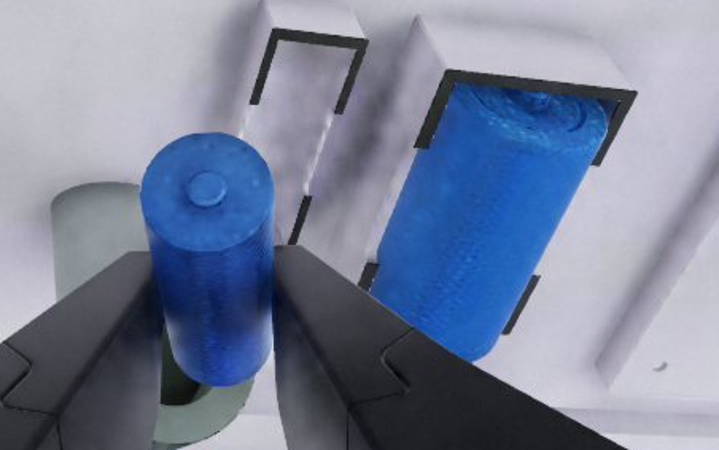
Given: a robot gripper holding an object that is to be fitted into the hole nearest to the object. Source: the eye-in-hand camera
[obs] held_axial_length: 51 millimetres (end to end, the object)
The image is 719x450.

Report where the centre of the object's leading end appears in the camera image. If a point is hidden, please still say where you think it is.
[221, 339]

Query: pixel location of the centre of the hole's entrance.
[174, 356]

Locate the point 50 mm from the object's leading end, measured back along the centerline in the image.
[203, 188]

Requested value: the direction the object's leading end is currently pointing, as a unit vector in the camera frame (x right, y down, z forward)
[0.06, 0.45, 0.89]

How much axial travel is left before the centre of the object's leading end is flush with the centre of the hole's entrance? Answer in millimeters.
19.1 mm

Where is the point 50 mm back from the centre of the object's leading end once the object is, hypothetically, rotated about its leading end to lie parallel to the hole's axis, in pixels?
[350, 260]

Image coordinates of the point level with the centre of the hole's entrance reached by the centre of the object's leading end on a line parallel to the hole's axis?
[189, 359]

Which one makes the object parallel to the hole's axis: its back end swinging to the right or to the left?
right

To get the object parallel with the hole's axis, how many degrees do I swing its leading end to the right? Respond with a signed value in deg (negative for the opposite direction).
-17.7

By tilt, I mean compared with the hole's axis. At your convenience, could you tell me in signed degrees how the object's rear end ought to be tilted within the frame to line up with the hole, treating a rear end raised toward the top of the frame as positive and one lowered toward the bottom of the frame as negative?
-8.8°

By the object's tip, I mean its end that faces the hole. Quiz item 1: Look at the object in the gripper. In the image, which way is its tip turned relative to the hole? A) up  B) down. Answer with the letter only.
B

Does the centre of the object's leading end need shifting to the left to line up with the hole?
yes

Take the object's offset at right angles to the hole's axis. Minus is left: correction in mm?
-2.4 mm

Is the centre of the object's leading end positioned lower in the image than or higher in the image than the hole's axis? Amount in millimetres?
lower, 0.5 mm

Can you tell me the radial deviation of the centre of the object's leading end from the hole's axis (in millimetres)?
2.5 mm
